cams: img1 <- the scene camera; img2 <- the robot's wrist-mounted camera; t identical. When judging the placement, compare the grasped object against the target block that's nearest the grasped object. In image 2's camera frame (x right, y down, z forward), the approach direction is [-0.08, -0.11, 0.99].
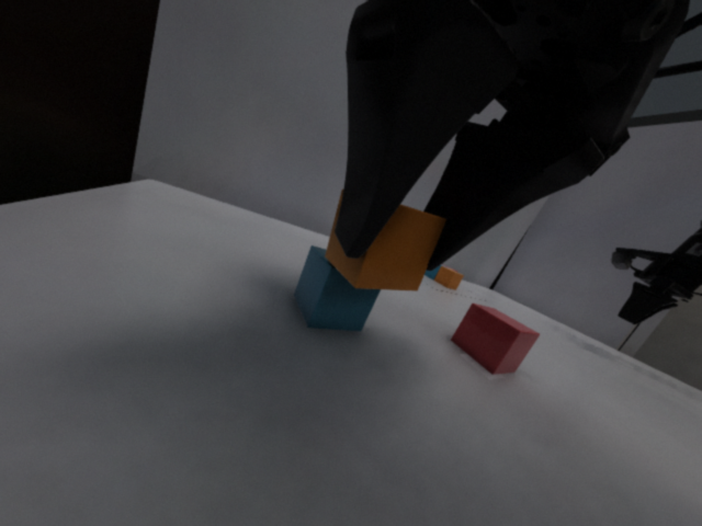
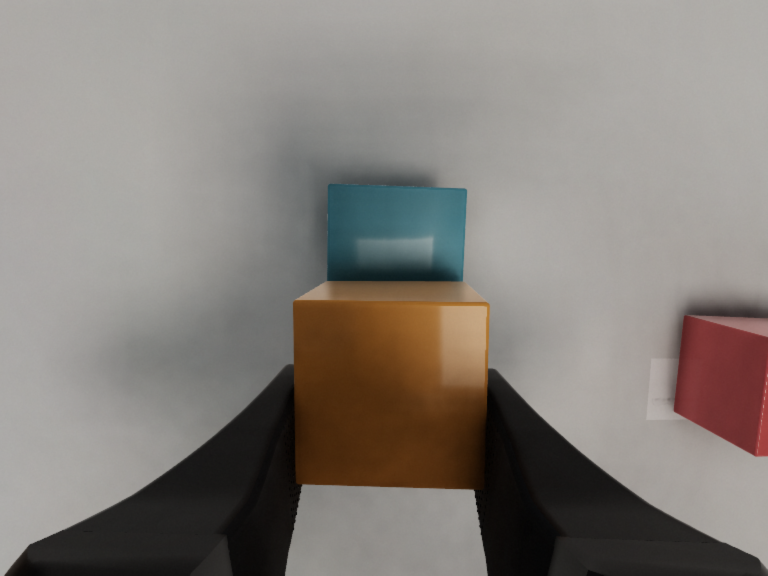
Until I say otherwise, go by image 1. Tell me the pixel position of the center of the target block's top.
(347, 261)
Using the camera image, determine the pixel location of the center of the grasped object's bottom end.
(368, 273)
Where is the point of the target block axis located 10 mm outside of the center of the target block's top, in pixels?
(352, 248)
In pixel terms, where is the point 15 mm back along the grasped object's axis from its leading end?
(376, 248)
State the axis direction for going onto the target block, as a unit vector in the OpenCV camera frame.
[-0.38, 0.90, 0.21]
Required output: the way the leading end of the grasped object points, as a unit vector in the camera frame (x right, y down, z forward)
[-0.27, 0.92, 0.28]
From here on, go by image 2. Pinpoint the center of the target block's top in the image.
(396, 255)
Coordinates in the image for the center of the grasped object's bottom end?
(394, 349)
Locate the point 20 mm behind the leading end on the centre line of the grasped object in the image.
(392, 369)
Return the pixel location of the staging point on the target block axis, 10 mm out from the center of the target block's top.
(400, 257)
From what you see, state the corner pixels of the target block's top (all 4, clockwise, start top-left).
(327, 182), (468, 187), (462, 325), (325, 323)
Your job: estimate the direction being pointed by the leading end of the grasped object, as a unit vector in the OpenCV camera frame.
[0.05, -0.12, 0.99]
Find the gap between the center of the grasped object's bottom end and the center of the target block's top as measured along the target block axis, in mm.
3.6
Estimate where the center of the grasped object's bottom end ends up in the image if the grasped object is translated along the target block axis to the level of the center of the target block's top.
(393, 346)
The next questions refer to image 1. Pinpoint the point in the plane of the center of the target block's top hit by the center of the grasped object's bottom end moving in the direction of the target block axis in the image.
(366, 278)
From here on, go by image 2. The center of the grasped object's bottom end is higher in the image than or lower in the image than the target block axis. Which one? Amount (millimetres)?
26.9 mm lower
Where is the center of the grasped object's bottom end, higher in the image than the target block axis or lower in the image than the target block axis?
Lower
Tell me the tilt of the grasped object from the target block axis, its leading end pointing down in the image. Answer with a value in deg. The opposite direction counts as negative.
-0.3
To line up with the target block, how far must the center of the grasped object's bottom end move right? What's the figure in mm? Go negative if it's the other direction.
+1.0
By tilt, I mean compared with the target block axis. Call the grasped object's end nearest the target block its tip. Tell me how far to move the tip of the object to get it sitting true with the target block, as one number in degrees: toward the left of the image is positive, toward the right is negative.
7.5°
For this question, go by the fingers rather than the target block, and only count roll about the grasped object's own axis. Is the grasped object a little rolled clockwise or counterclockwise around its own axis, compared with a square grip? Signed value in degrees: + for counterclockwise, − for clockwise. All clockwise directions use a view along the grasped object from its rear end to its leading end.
+1.2
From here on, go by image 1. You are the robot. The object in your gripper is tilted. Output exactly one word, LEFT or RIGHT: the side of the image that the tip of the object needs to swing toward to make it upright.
LEFT
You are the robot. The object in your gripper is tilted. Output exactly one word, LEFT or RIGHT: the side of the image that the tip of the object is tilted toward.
RIGHT
